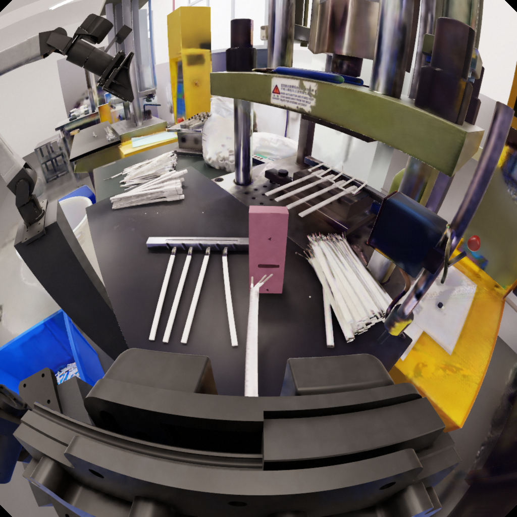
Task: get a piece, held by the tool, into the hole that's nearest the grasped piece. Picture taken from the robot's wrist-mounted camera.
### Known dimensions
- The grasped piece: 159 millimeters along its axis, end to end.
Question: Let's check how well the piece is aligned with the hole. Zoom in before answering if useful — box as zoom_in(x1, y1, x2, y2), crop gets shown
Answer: zoom_in(200, 240, 310, 350)
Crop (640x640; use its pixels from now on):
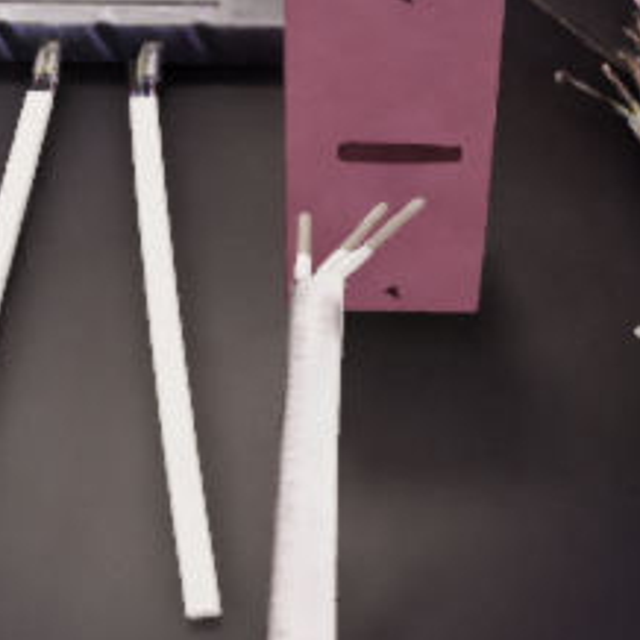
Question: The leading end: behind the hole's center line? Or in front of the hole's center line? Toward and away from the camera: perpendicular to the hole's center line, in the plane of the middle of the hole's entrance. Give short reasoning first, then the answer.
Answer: Leading end at (362, 209), hole at (400, 153)
Gap along the axis ≈ 31.0 mm
Pushed straight in, it lands at (362, 120)
Its miss has a component of 33.8 px toward the viewer
Scale that way ≈ 4.18 px/mm
Offset = 33.8 / 4.18 = 8.1 mm
=> in front
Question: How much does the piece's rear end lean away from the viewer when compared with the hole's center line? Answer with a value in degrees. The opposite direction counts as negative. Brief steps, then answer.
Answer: If it were straight, the piece would be seen about 35° from end-on
It's seen about 35° from end-on
Its rear end leans 35 - 35 = 0°
=> 0
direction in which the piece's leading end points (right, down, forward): [0.00, -0.52, 0.85]
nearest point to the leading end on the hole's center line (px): (403, 244)
